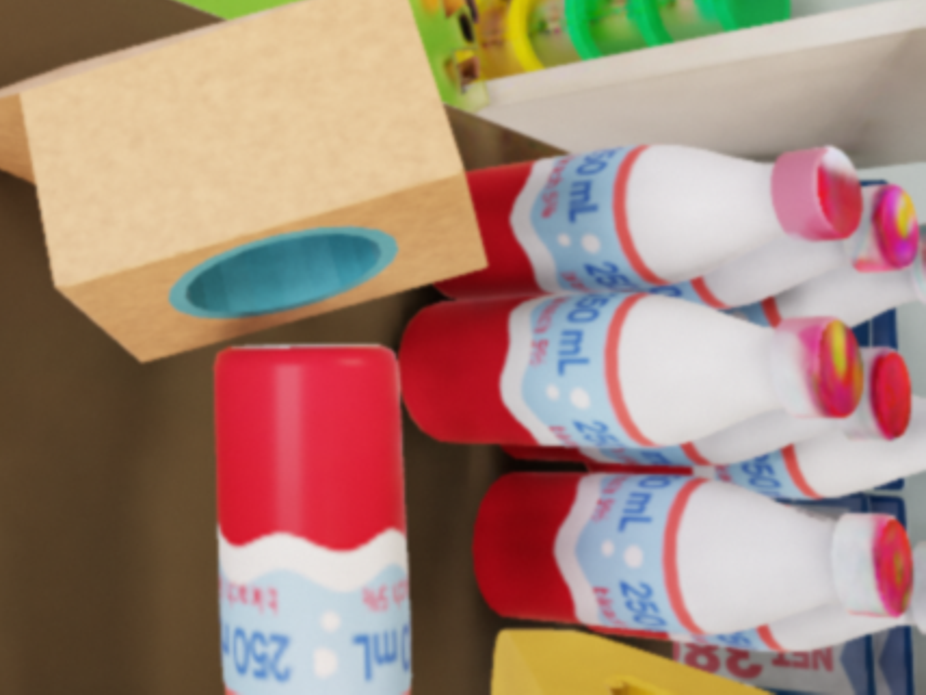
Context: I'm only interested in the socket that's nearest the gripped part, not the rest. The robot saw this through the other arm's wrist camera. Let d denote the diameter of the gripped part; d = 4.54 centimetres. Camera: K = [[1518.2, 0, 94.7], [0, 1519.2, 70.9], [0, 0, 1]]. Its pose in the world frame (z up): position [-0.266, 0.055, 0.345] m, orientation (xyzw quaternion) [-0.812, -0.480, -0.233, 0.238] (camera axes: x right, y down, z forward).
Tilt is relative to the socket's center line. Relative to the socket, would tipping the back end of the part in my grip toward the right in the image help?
Yes

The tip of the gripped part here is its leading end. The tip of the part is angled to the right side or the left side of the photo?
It is angled to the right side.

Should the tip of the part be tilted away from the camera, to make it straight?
Yes

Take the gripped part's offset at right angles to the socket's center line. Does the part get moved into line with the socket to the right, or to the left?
left

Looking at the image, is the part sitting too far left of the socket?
No

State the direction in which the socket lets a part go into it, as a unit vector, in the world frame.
[-0.78, 0.53, -0.33]

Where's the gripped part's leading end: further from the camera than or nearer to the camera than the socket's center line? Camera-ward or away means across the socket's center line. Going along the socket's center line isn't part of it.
Further

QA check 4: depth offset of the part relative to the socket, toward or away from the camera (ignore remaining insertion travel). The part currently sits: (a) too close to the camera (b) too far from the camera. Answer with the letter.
b

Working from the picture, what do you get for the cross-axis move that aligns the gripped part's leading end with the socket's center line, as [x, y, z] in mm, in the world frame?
[-17.4, -14.4, 17.8]
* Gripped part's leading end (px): (304, 346)
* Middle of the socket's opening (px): (283, 275)
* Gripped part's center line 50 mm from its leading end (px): (312, 552)
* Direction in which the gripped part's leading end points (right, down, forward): [-0.01, -0.99, 0.16]
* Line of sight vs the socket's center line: 71°
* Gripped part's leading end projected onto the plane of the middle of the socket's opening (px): (295, 309)
